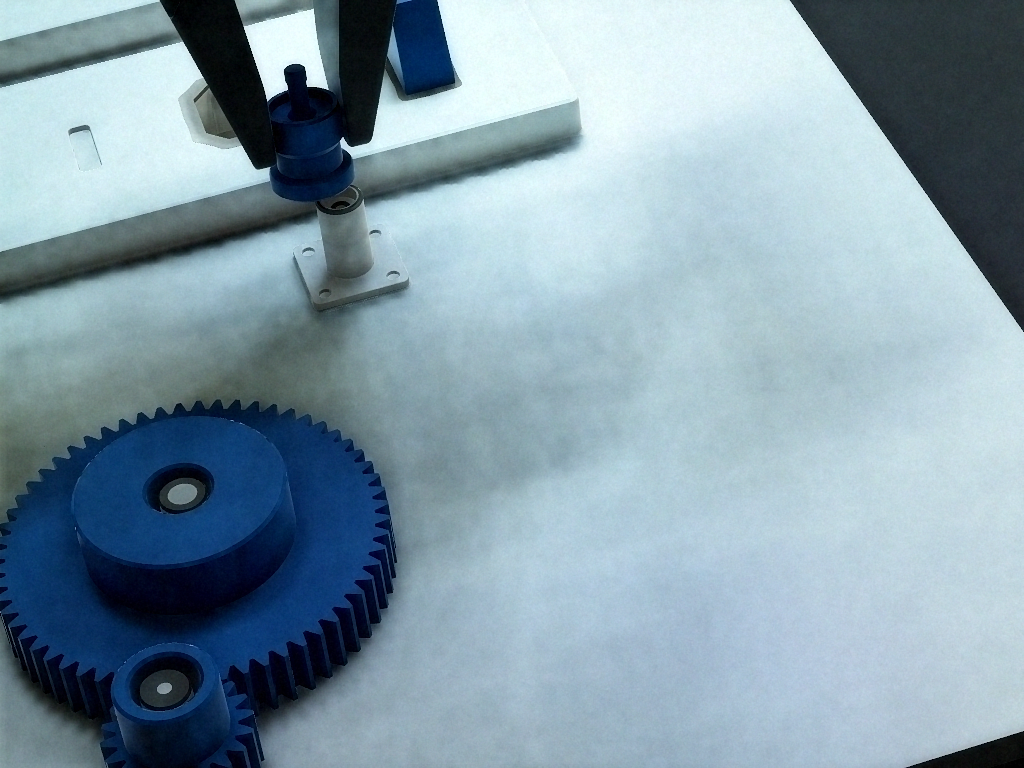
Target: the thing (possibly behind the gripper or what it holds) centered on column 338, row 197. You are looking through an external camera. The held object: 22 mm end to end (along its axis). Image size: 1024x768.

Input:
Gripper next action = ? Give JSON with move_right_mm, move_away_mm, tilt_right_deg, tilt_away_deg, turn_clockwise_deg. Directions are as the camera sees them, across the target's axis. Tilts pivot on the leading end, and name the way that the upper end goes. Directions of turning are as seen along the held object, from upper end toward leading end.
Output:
{"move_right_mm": 3.8, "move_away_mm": -2.7, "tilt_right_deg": 0, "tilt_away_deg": -7, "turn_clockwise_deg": 0}
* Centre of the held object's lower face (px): (313, 181)
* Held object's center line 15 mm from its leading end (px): (300, 106)
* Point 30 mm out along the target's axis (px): (314, 56)
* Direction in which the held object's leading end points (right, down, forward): [0.11, 0.81, 0.57]
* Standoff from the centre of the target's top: 2.3 mm
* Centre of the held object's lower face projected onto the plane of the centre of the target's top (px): (315, 191)
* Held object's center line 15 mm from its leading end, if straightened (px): (301, 111)
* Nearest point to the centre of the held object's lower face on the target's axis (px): (336, 187)
